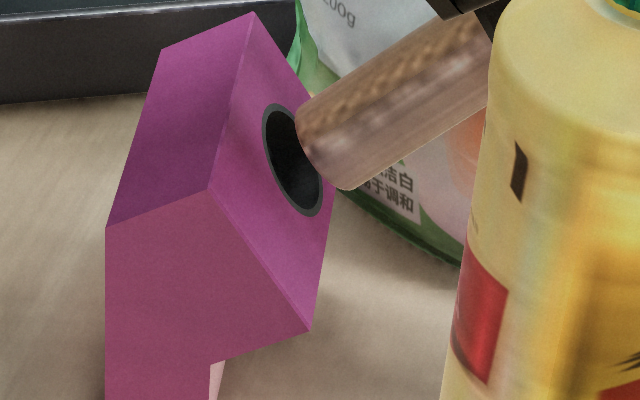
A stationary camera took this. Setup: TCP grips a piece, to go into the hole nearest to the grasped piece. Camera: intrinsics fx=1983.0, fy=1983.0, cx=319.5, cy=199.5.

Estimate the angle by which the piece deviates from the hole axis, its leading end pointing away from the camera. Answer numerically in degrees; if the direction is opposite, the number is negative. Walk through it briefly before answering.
If it were straight, the piece would be seen about 68° from end-on
It's seen about 66° from end-on
Its back end leans 68 - 66 = 2° nearer to the camera, so its leading end points further from the camera
=> 2
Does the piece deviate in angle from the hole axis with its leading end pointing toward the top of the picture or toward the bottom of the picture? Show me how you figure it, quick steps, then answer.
Leading end at (324, 149)
30 mm back along its center line: (409, 94)
If it were straight, that would be at (420, 112)
The difference has a component of 21.1 px toward the top of the picture
At about 3.7 px/mm, that's 21.1 / 3.7 = 5.7 mm
Its back end leans asin(5.7 / 30) = 11° that way, so its leading end points toward the bottom of the picture
=> Down
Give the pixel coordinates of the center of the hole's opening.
(292, 159)
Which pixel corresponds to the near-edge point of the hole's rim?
(273, 167)
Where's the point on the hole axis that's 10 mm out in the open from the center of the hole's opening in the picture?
(324, 148)
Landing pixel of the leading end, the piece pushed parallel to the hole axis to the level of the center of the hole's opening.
(293, 160)
